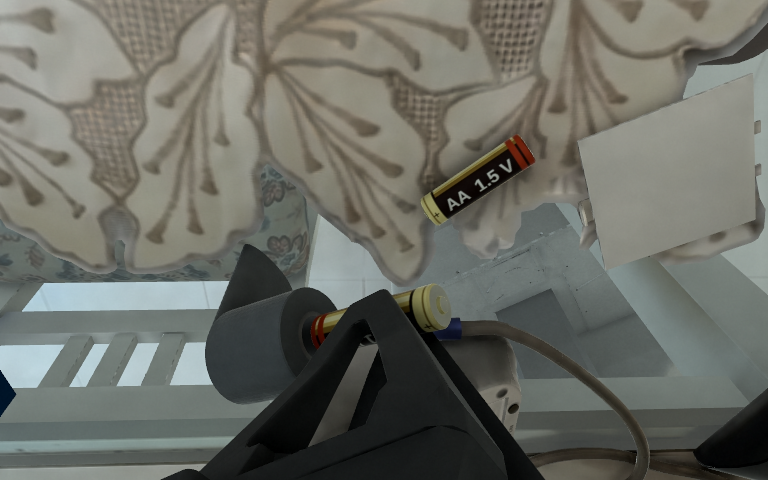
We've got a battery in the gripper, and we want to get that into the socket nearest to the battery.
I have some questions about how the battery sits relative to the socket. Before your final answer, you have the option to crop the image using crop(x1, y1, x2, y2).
crop(270, 240, 490, 460)
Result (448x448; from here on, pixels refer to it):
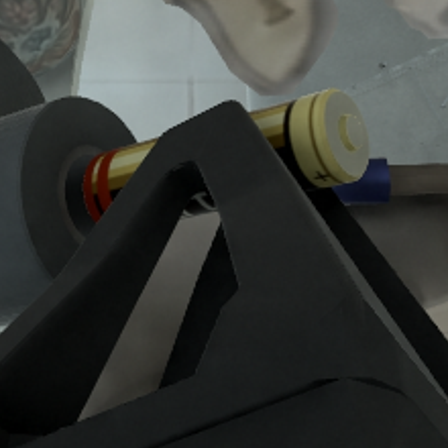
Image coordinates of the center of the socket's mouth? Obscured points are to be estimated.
[94, 198]
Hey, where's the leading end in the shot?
[108, 193]
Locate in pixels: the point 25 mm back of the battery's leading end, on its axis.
[221, 165]
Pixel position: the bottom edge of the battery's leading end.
[117, 233]
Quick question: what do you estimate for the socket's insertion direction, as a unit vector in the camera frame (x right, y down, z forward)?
[-0.83, 0.29, 0.47]
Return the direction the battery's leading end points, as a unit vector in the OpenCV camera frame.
[-0.80, 0.29, 0.52]
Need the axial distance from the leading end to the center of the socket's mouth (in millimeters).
1.5 mm
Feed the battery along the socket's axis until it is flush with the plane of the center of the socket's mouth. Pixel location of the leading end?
[101, 194]
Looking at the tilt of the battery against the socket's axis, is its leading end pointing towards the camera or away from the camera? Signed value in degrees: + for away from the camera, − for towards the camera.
3
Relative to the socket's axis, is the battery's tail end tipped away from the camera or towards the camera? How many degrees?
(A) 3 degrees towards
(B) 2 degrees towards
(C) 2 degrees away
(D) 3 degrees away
A
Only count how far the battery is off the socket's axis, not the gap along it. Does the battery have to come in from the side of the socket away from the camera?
Yes
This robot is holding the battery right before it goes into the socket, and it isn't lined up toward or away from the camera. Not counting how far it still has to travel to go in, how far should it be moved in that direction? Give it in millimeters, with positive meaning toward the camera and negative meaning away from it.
+2.1 mm
